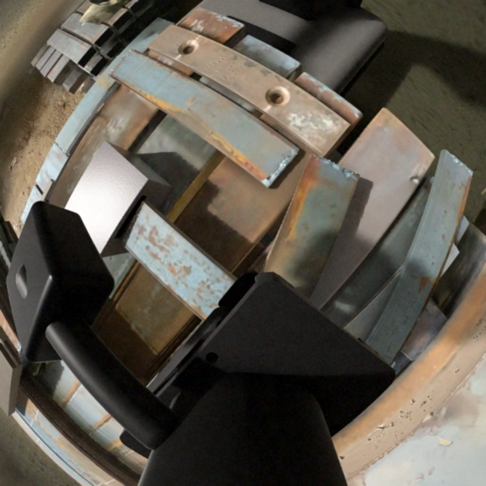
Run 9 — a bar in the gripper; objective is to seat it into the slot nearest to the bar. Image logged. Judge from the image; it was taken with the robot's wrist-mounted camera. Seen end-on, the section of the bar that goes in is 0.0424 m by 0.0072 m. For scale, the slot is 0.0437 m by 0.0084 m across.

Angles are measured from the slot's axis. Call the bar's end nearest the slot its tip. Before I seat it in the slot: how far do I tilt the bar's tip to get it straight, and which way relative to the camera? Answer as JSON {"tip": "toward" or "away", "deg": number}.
{"tip": "toward", "deg": 4}
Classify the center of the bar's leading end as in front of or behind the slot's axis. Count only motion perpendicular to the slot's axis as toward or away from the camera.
behind
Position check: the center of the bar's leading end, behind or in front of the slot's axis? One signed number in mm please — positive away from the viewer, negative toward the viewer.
4
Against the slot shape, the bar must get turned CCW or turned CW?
CW
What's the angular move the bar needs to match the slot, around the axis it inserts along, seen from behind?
9 degrees clockwise
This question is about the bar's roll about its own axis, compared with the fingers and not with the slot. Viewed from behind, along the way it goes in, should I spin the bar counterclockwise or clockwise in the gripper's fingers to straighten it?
clockwise
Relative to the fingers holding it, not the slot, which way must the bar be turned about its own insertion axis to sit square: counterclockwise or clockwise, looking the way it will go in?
Clockwise
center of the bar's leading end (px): (132, 221)
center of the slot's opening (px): (129, 217)
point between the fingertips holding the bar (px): (246, 322)
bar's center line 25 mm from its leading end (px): (152, 241)
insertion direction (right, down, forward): [-0.76, -0.65, 0.05]
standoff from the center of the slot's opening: 3 mm
